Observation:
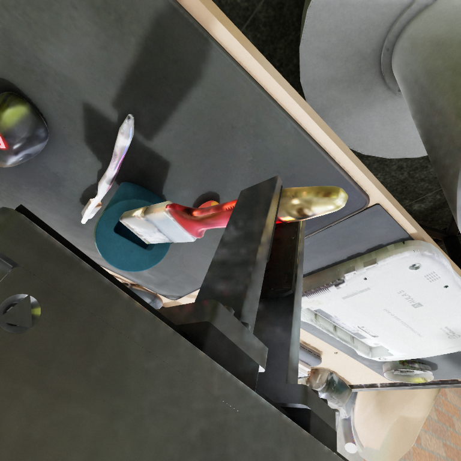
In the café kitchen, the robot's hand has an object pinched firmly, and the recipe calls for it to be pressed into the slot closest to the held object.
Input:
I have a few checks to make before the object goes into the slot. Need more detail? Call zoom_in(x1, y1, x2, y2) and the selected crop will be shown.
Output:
zoom_in(60, 150, 240, 330)
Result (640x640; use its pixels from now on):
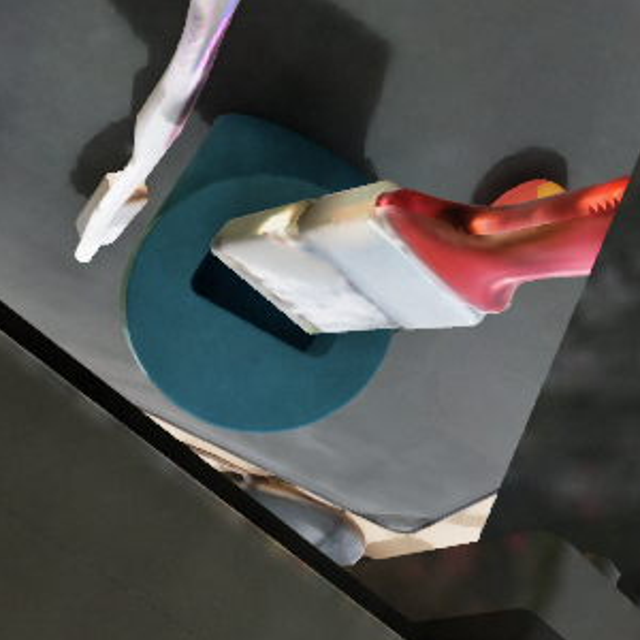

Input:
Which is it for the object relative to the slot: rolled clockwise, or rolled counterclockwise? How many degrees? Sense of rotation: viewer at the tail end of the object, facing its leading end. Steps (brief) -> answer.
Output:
Across its leading end, its midline runs from (215, 233) to (317, 321)
Matched to the slot, that would run from (209, 241) to (322, 313)
So it's rolled about 8° clockwise
Final answer: 8 degrees clockwise

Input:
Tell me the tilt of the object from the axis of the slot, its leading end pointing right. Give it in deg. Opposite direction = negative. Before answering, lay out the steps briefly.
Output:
Leading end at (268, 278)
50 mm back along its center line: (372, 261)
If it were straight, that would be at (306, 277)
The difference has a component of 68.4 px right
At about 4.51 px/mm, that's 68.4 / 4.51 = 15.2 mm
Its tail end leans asin(15.2 / 50) = 18° that way, so its leading end points left
Final answer: -18

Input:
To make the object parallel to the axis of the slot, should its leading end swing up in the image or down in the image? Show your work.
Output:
Leading end at (268, 278)
50 mm back along its center line: (372, 261)
If it were straight, that would be at (306, 277)
The difference has a component of 15.9 px up in the image
At about 4.48 px/mm, that's 15.9 / 4.48 = 3.5 mm
Its tail end leans asin(3.5 / 50) = 4° that way, so its leading end points down in the image
Final answer: up

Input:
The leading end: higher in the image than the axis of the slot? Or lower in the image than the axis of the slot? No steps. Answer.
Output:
higher

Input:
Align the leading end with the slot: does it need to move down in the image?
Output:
yes

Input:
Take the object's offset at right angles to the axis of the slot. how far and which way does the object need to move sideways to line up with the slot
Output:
1.4 mm right

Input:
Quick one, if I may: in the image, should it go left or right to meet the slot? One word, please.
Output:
right

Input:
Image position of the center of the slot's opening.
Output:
(269, 303)

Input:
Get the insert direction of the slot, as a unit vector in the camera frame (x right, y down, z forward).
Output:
[-0.46, 0.00, 0.89]

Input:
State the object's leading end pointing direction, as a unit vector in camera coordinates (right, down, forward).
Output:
[-0.71, 0.07, 0.70]

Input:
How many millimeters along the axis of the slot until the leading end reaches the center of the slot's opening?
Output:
Hard to tell from nearly end-on: probably 0 to 21 mm. A side view would settle it.

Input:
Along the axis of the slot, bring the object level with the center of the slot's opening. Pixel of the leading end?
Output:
(264, 279)
